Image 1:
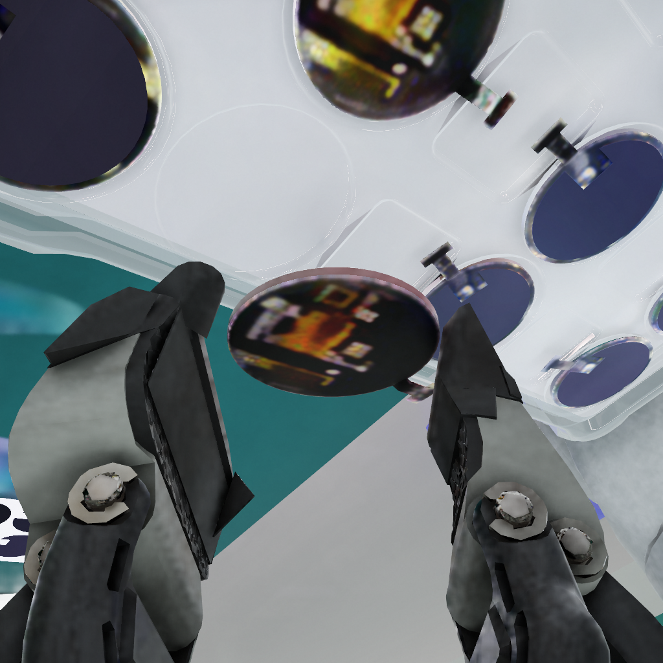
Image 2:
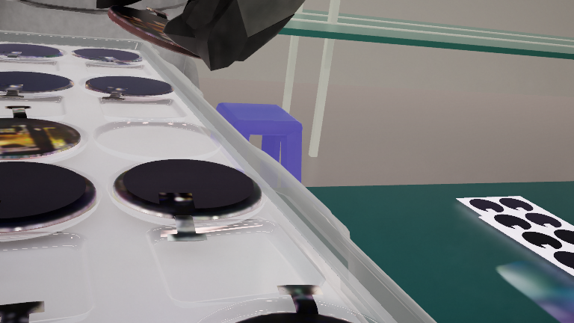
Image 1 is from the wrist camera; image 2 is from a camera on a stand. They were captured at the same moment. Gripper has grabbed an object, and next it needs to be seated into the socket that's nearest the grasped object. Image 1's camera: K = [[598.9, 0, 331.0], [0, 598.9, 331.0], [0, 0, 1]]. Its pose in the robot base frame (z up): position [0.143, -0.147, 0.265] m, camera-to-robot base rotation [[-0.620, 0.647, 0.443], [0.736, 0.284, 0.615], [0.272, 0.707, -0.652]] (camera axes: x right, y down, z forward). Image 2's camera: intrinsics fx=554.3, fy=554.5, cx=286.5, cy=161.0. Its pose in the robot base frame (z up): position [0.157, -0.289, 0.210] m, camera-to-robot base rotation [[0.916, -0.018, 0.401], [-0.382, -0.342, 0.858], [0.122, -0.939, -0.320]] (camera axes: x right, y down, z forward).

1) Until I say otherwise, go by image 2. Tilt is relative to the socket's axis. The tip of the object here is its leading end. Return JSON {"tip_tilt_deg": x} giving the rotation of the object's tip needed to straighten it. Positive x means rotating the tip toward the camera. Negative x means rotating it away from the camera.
{"tip_tilt_deg": 3}

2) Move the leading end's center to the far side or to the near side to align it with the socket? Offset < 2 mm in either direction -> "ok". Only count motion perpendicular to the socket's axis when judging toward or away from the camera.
near side

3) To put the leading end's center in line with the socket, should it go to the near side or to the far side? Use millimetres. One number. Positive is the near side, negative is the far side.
13.8

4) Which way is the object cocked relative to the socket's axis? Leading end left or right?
left

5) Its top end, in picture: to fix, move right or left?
left

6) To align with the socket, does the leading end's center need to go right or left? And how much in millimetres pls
left, 0.4 mm
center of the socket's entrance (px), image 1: (259,202)
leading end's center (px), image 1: (333,334)
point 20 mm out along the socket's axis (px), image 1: (276,254)
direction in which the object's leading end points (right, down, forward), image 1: [-0.02, -0.82, 0.58]
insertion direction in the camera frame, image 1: [-0.27, -0.71, 0.65]
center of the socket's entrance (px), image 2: (159,136)
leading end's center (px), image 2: (165,36)
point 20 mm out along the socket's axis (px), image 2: (161,86)
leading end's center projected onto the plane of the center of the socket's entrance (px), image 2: (160,126)
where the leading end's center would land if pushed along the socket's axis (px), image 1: (294,233)

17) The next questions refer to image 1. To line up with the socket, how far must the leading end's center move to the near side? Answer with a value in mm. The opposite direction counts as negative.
12.6

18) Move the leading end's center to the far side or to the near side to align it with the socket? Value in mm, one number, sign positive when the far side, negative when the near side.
-12.6

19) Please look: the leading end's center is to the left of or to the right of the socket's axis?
right
